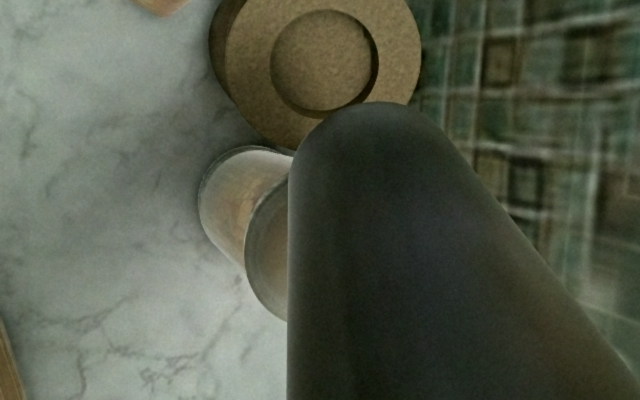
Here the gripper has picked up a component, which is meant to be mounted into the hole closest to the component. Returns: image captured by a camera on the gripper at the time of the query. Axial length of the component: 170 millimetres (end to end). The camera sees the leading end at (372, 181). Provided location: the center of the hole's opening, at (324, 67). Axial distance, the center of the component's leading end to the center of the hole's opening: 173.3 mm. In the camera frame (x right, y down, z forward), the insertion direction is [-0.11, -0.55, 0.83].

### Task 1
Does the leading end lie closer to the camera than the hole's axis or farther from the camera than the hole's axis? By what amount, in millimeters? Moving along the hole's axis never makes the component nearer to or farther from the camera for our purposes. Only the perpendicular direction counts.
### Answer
Closer, 15.0 mm
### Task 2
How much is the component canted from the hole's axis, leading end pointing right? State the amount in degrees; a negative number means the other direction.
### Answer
0.4
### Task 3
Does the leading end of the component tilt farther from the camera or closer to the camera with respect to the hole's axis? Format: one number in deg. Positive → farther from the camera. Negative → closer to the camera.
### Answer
1.1
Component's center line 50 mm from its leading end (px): (397, 255)
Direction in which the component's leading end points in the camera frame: [-0.10, -0.53, 0.84]
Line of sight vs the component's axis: 32.4 degrees
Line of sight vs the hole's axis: 21.6 degrees
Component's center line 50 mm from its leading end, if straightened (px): (399, 257)
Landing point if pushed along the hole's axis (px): (323, 44)
